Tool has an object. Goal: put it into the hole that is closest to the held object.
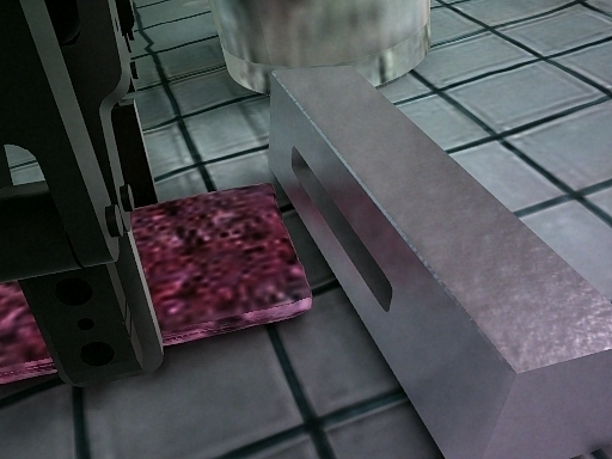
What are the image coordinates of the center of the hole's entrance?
(333, 217)
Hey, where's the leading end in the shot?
(291, 236)
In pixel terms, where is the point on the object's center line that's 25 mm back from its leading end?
(202, 254)
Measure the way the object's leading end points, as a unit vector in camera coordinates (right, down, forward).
[0.97, -0.20, 0.12]
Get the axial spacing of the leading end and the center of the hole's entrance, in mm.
5 mm
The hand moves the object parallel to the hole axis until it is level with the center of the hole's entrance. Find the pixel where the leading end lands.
(308, 233)
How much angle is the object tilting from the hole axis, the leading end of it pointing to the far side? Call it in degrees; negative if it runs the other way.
-12
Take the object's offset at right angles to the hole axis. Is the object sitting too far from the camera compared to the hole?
Yes
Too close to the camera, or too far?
Too far.
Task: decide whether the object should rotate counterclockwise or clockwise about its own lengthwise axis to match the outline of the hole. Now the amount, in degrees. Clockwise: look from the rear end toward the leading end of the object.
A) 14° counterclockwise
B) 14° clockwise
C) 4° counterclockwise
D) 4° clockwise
D
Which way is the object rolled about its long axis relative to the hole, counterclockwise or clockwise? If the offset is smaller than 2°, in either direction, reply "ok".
Counterclockwise
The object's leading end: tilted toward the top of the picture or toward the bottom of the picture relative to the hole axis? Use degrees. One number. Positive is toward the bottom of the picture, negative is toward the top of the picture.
-3
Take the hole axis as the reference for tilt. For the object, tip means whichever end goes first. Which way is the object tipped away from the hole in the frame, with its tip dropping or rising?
rising
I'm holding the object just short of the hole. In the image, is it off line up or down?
down
